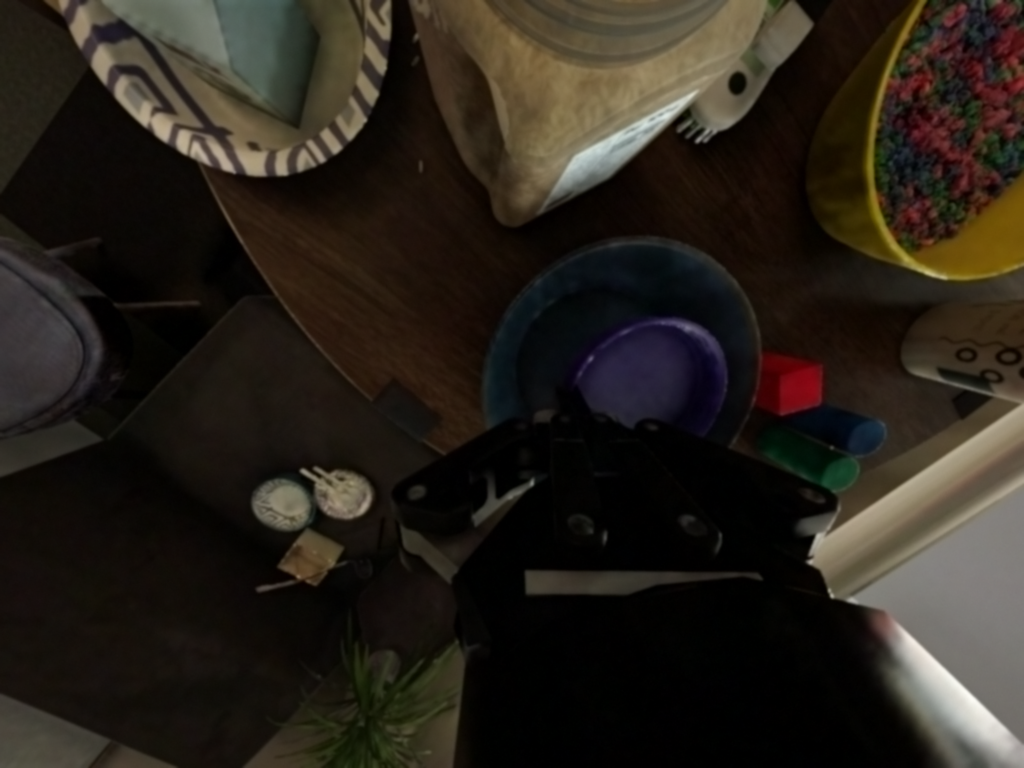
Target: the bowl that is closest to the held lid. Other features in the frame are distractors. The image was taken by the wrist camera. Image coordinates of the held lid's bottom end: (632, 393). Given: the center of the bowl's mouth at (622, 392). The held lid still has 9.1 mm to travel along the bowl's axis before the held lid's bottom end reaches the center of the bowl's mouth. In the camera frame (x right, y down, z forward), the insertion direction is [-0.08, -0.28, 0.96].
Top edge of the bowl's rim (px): (637, 243)
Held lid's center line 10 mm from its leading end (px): (641, 401)
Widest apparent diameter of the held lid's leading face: 159 px
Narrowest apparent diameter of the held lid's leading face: 124 px
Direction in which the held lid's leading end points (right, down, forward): [-0.18, -0.38, 0.91]
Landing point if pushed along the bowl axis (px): (625, 389)
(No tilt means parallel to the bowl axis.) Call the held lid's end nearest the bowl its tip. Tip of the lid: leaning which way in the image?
Left
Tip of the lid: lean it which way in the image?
Right
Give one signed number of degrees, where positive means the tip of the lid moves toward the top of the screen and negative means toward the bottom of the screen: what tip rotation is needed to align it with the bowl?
-6.5
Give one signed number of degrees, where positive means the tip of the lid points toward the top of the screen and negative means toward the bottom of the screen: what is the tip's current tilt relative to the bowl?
6.5
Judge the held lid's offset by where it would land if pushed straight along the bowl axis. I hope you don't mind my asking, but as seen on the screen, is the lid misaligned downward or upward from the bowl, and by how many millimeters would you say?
Upward, 1.8 mm
